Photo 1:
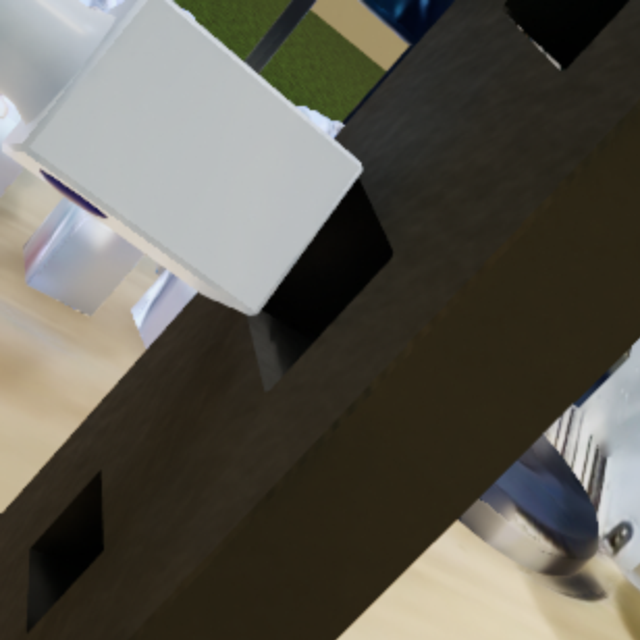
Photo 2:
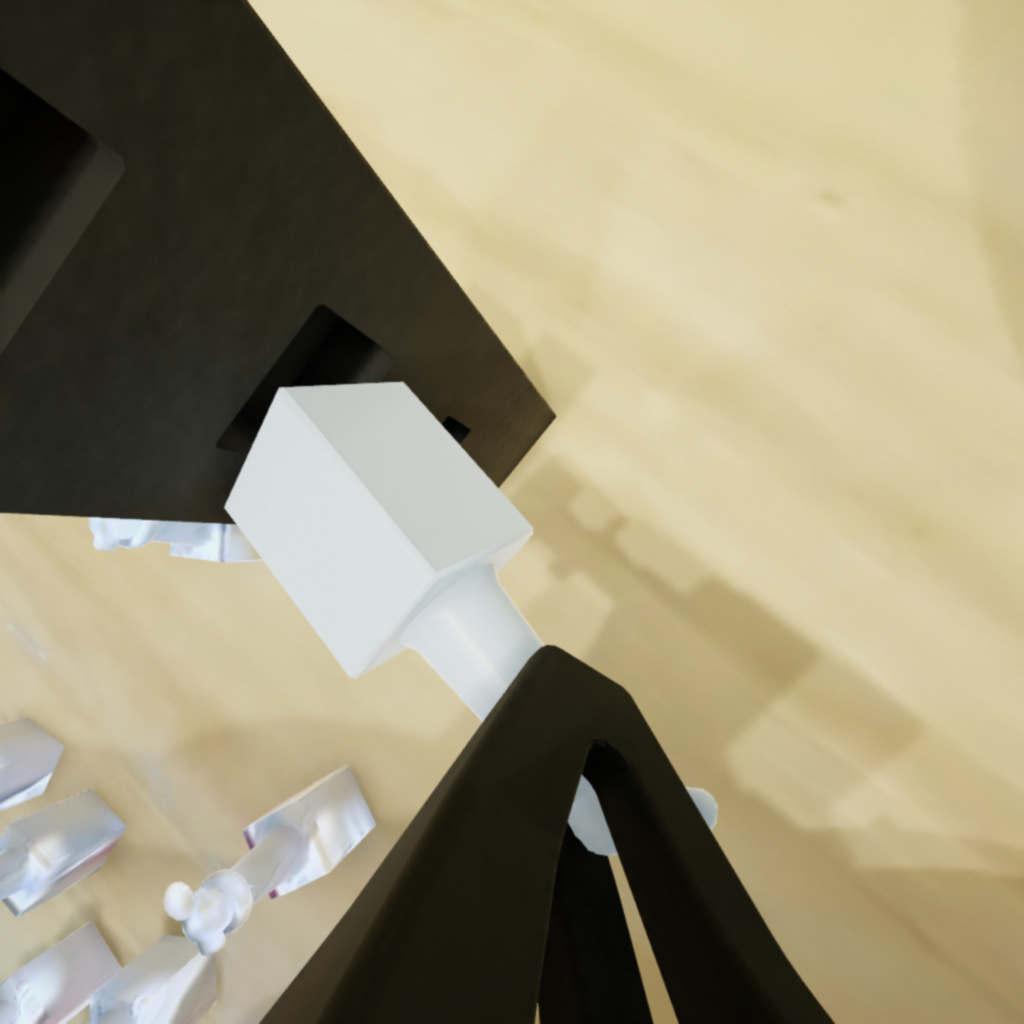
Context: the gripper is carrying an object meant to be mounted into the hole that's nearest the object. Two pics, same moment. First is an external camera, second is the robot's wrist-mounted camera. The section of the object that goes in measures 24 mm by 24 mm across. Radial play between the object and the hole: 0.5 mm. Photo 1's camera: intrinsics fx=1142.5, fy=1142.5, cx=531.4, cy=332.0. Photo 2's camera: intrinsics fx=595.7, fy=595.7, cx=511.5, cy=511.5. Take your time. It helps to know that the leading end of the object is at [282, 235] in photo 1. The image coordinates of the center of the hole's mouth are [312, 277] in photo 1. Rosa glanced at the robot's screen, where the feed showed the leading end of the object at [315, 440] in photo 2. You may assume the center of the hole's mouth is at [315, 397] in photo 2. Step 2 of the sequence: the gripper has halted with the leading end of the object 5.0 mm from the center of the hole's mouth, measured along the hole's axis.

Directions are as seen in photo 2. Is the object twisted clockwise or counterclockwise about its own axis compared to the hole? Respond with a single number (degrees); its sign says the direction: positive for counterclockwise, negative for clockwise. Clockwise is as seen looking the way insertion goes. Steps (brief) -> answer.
Across its leading end, its midline runs from [287, 492] to [347, 380]
Matched to the hole, that would run from [263, 493] to [368, 385]
So it's rolled about 24° counterclockwise
So: 24
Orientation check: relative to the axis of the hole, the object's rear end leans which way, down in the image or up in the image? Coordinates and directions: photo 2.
down
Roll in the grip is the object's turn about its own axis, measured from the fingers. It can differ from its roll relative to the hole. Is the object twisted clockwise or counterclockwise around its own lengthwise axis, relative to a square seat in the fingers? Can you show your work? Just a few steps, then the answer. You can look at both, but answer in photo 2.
Across its leading end, its midline runs from [287, 492] to [347, 380]
Square in the fingers, that would run from [282, 493] to [352, 380]
So it's rolled about 5° counterclockwise
So: counterclockwise
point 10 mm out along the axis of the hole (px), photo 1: [252, 237]
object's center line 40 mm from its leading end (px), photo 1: [19, 29]
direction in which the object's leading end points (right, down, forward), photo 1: [0.67, 0.56, 0.48]
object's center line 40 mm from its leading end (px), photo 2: [479, 641]
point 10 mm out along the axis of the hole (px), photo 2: [359, 436]
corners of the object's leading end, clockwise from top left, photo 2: [276, 383], [403, 378], [343, 480], [220, 507]
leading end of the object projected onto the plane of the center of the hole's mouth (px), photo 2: [294, 420]
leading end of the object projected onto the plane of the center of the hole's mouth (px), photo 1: [311, 254]
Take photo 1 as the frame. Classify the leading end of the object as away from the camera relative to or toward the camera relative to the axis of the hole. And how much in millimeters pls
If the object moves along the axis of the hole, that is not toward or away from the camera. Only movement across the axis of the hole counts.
away, 4.3 mm
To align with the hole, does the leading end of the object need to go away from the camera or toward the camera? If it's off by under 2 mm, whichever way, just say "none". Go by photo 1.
toward
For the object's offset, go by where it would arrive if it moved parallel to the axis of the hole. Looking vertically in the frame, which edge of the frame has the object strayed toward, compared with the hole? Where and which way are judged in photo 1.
The top edge
